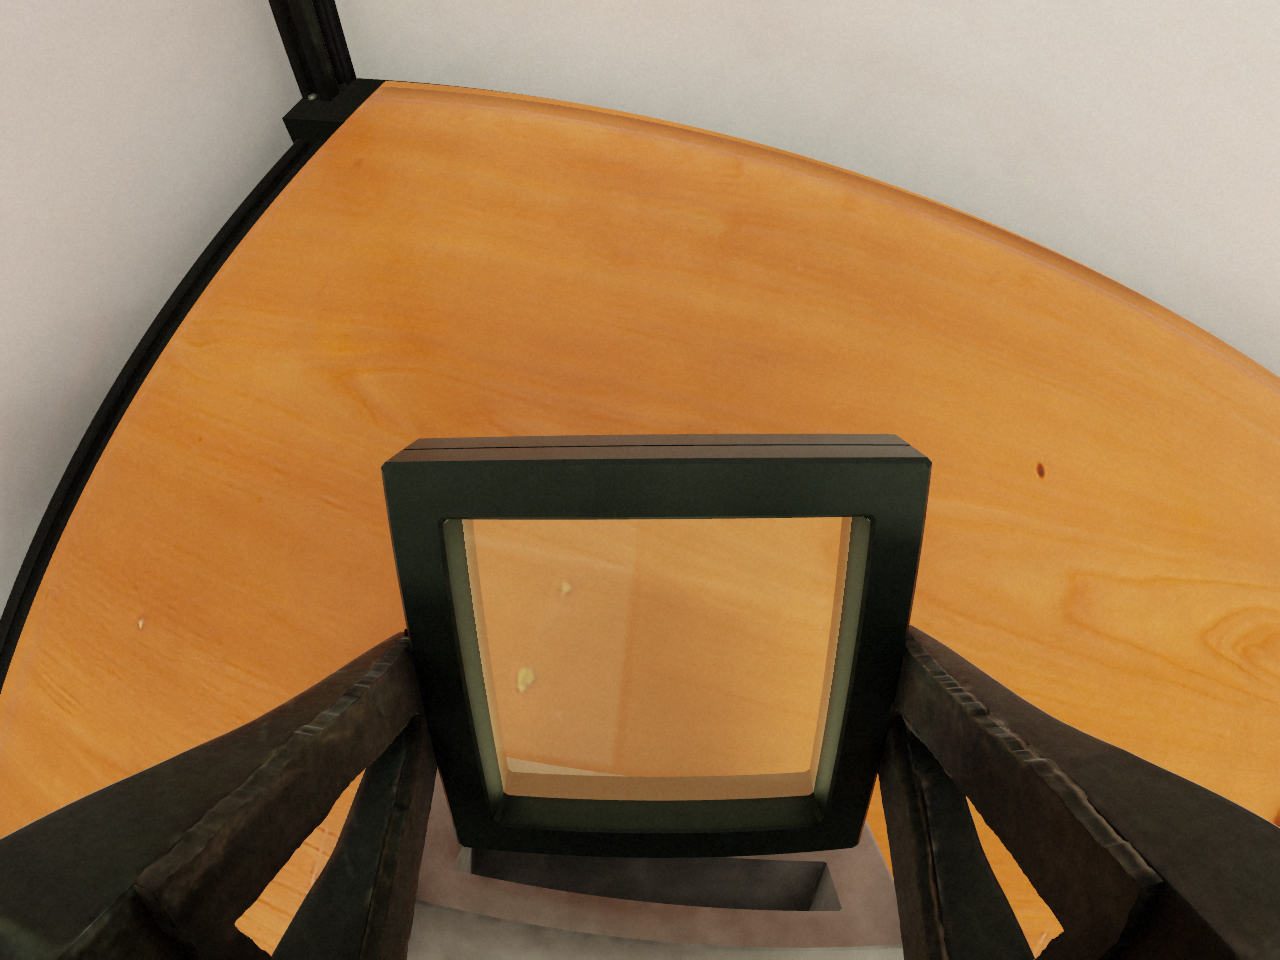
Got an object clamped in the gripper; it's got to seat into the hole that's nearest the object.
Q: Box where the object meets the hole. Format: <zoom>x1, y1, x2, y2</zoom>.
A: <zoom>410, 180, 1190, 960</zoom>
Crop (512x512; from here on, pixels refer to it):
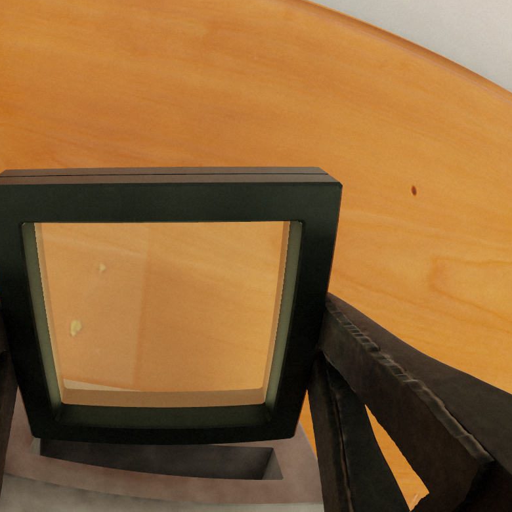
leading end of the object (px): (163, 427)
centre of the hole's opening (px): (158, 456)
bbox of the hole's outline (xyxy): [27, 421, 283, 479]
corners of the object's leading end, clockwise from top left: (42, 405), (284, 405), (294, 439), (31, 438)
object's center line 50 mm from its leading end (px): (162, 265)
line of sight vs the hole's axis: 48°
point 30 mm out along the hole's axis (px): (174, 370)
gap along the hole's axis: 0.0114 m
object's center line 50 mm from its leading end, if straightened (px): (193, 253)
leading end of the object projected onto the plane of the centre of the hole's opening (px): (157, 457)

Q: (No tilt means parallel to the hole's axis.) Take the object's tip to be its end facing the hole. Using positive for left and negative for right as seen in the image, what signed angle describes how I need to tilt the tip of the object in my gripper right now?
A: 7°

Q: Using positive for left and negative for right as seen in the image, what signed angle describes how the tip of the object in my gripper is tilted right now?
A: -7°

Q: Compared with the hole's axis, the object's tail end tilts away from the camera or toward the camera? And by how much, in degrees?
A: toward, 11°

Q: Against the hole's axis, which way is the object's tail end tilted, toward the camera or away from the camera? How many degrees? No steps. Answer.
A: toward, 11°

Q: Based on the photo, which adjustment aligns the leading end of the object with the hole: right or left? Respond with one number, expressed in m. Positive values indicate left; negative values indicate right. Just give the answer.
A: -0.0003

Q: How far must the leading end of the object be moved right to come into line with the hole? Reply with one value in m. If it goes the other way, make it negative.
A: +0.0003
